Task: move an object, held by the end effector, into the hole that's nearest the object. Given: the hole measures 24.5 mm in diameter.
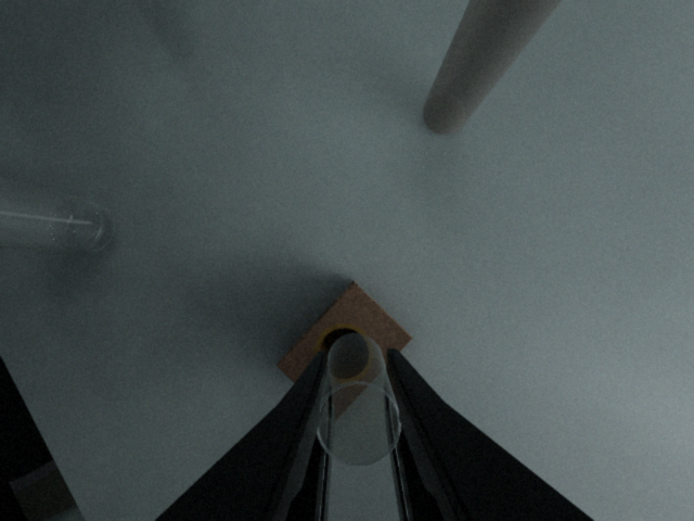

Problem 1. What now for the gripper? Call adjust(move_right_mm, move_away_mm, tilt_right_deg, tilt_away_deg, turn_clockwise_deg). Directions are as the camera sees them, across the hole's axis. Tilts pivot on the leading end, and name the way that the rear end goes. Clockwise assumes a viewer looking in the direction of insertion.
adjust(-5.2, 1.9, 0, -4, 0)

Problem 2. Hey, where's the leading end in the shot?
[355, 360]

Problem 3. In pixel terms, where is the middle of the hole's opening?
[343, 353]

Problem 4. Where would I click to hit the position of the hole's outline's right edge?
[369, 353]

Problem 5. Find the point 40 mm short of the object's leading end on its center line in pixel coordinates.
[358, 423]

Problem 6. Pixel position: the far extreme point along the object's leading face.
[355, 387]

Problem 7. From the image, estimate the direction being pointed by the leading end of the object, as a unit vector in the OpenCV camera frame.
[0.02, -0.02, 1.00]

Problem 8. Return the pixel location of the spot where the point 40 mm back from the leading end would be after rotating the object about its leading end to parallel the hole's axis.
[358, 414]

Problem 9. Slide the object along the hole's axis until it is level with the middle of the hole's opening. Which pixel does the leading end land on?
[354, 349]

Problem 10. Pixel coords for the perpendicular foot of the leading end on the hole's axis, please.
[343, 364]
